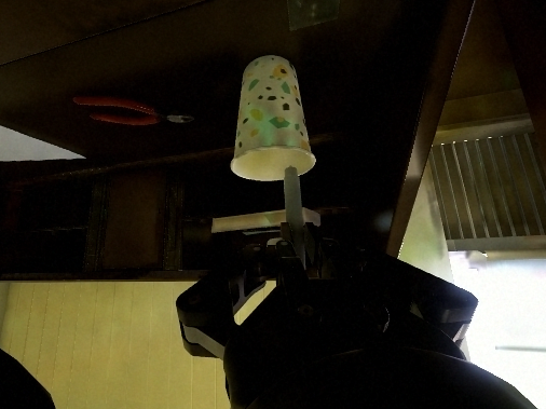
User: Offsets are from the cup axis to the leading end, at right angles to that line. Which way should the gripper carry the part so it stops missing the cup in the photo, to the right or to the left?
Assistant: It should carry it to the left.

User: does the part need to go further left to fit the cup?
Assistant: yes

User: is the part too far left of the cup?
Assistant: no

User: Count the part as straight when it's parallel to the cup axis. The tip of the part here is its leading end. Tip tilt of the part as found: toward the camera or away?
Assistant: As found, the tip is tilted 15° away from the camera.

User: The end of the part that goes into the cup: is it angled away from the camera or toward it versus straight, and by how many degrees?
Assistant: Away from the camera, 15°
